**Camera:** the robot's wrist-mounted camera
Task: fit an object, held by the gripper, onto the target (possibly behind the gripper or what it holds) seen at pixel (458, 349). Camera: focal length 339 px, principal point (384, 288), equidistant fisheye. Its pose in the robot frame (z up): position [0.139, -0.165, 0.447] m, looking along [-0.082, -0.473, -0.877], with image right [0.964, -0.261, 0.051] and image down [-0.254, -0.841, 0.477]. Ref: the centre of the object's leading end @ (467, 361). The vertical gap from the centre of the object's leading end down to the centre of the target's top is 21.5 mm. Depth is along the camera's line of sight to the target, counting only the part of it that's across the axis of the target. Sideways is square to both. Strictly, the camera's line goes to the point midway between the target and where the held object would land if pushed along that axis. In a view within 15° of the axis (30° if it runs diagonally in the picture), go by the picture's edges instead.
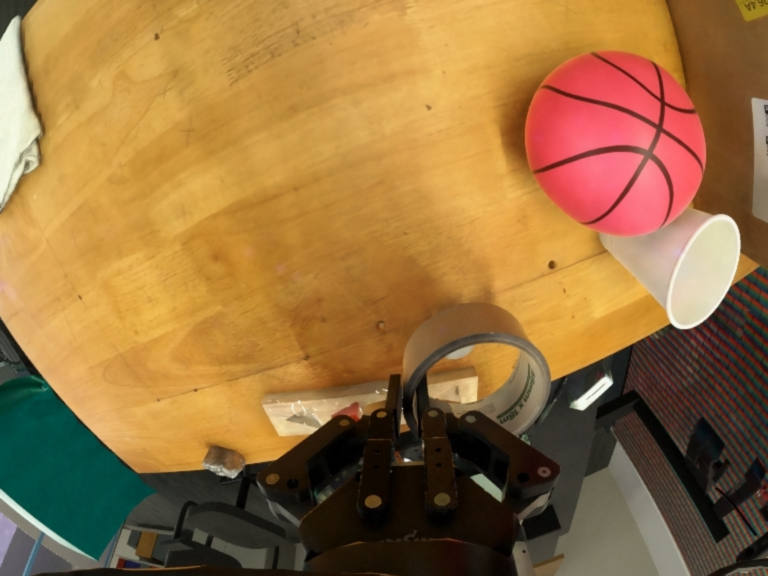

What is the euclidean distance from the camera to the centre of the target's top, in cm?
26.6 cm
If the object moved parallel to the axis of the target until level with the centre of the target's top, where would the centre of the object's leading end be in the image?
(460, 342)
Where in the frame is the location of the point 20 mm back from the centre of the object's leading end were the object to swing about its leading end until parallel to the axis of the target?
(474, 380)
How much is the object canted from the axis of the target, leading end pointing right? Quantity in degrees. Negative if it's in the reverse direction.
+1
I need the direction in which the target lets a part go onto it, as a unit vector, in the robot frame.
[0.00, 0.00, -1.00]
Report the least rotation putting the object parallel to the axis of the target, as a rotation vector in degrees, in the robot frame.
[11, 3, 0]
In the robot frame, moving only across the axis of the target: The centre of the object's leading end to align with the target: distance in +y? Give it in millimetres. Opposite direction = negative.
-6
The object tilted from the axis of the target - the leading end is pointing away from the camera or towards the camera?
away
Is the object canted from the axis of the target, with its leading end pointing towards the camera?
no
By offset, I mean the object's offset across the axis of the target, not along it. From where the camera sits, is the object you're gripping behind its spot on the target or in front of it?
In front
